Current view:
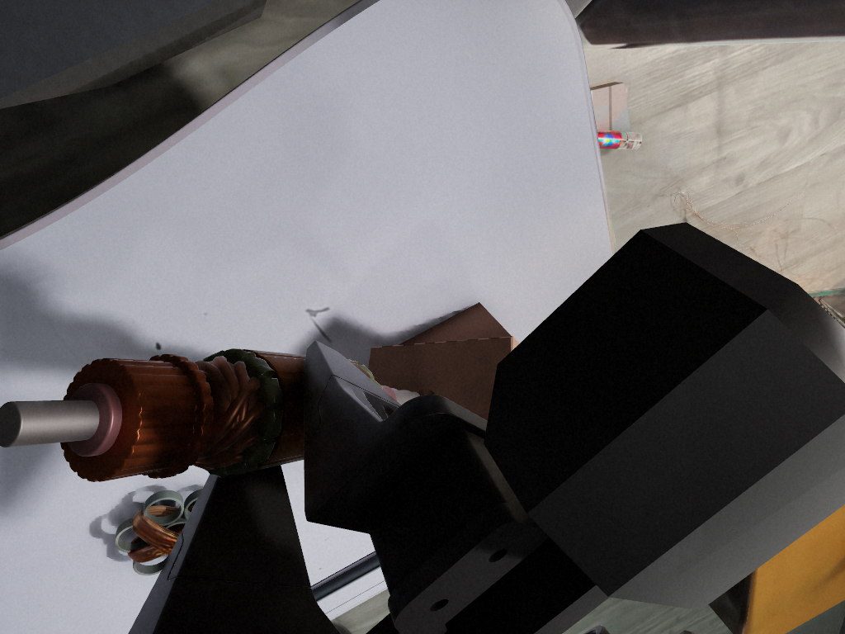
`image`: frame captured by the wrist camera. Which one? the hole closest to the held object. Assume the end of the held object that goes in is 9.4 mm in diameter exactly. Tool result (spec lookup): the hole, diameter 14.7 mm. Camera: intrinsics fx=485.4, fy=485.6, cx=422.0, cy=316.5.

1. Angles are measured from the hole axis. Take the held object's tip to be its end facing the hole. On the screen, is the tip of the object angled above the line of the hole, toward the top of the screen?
Yes
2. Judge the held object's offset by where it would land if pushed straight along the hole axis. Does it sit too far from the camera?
Yes.
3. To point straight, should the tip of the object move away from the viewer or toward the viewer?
toward
